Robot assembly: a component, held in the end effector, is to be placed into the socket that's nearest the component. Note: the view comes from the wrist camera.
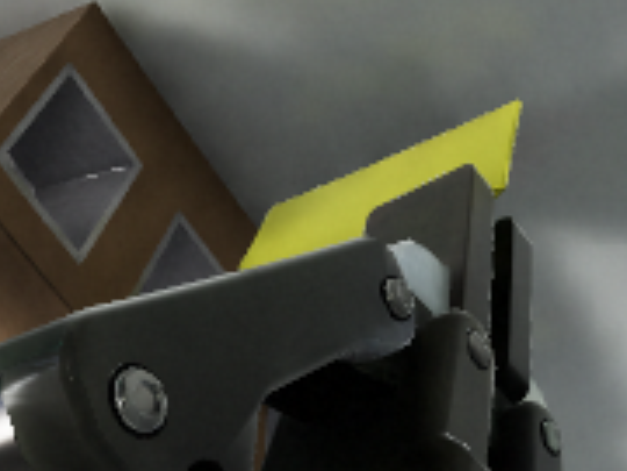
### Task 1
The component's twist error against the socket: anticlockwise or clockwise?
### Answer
The twist error is clockwise.

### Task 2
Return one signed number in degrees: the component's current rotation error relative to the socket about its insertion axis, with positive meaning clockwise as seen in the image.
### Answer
5.9

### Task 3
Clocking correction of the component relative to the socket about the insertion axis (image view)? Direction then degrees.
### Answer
CCW 5.9 deg

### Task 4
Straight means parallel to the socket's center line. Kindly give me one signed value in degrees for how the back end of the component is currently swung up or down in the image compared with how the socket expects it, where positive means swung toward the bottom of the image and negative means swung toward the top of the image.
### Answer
-6.5°

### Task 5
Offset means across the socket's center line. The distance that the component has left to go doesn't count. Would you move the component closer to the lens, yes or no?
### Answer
No

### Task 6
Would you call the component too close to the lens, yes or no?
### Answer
Yes

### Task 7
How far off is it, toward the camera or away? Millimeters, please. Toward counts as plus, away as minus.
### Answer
+9.6 mm
